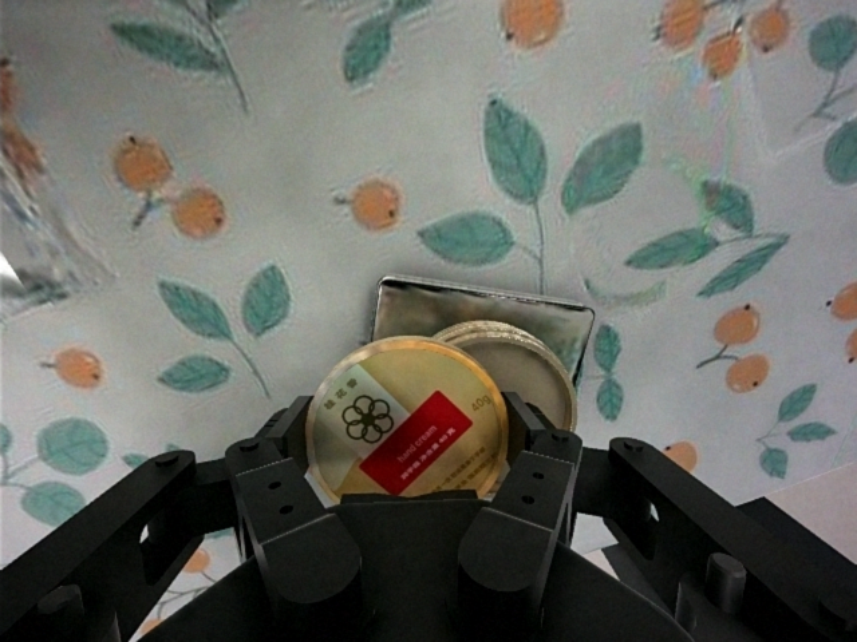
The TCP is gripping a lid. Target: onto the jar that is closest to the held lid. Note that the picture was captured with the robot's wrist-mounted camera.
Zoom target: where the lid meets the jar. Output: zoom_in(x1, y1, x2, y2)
zoom_in(150, 142, 650, 642)
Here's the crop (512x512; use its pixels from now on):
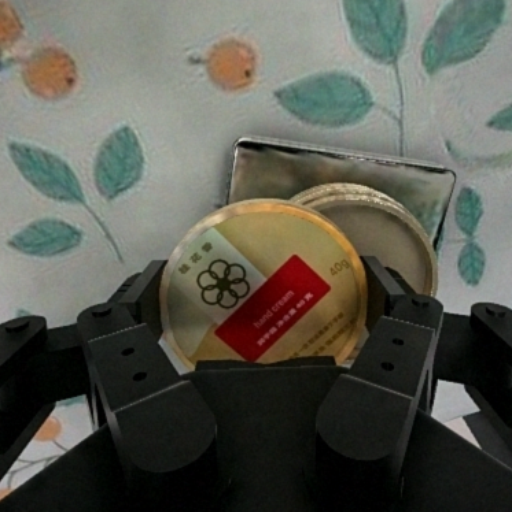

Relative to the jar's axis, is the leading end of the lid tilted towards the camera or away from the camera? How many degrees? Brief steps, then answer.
If it were straight, the lid would be seen about 31° from end-on
It's seen about 27° from end-on
Its rear end leans 31 - 27 = 4° towards the camera, so its leading end points away from the camera
Answer: Away, 4°

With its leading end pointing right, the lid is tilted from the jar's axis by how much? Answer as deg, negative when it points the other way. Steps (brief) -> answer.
Leading end at [265, 295]
10 mm back along its center line: [265, 309]
If it were straight, that would be at [265, 311]
The difference has a component of 0.7 px right
At about 2.89 px/mm, that's 0.7 / 2.89 = 0.2 mm
Its rear end leans asin(0.2 / 10) = 1° that way, so its leading end points left
Answer: -1
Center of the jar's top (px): [348, 287]
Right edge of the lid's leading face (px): [362, 274]
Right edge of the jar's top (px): [439, 268]
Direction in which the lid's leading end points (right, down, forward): [-0.06, -0.17, 0.98]
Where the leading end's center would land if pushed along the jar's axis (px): [265, 290]
